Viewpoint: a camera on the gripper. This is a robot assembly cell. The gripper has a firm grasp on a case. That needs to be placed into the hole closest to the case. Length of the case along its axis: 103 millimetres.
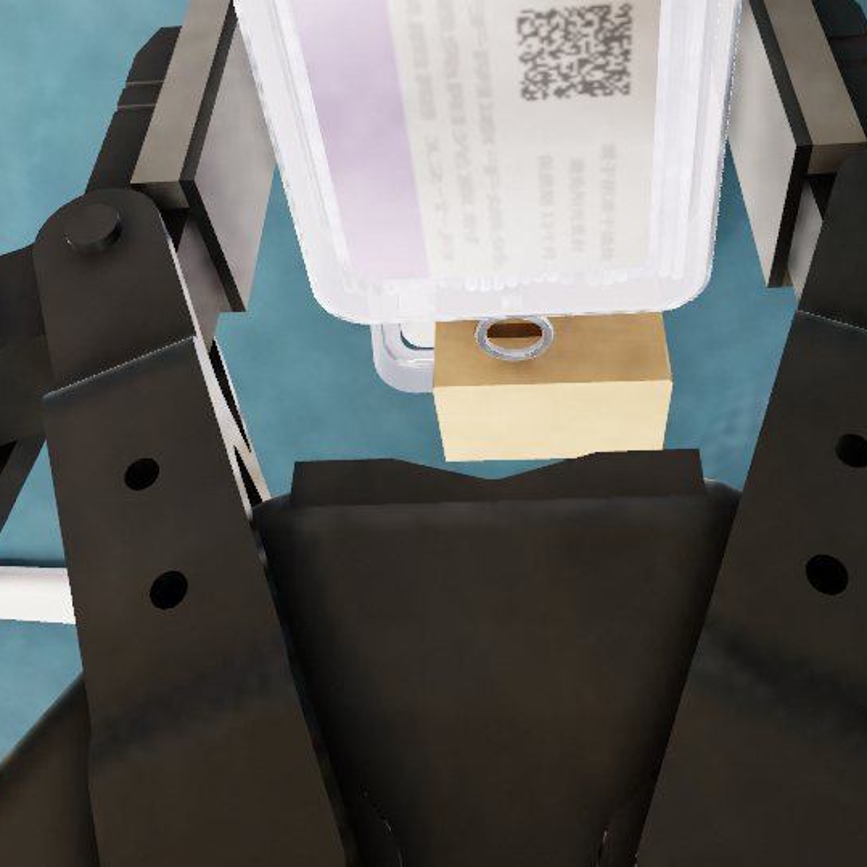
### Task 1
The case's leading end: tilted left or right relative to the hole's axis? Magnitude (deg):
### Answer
right, 1°
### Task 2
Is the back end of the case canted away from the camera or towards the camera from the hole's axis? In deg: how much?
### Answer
away, 7°
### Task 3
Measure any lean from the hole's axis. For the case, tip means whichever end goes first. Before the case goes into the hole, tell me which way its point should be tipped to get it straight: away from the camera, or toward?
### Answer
Away
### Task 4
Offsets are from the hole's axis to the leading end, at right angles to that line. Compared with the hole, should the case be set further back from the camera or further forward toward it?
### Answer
Further back
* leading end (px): (516, 358)
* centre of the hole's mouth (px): (513, 330)
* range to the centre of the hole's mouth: 17.5 cm
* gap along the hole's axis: 1 mm
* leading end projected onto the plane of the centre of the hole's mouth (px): (516, 362)
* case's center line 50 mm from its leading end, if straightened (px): (504, 155)
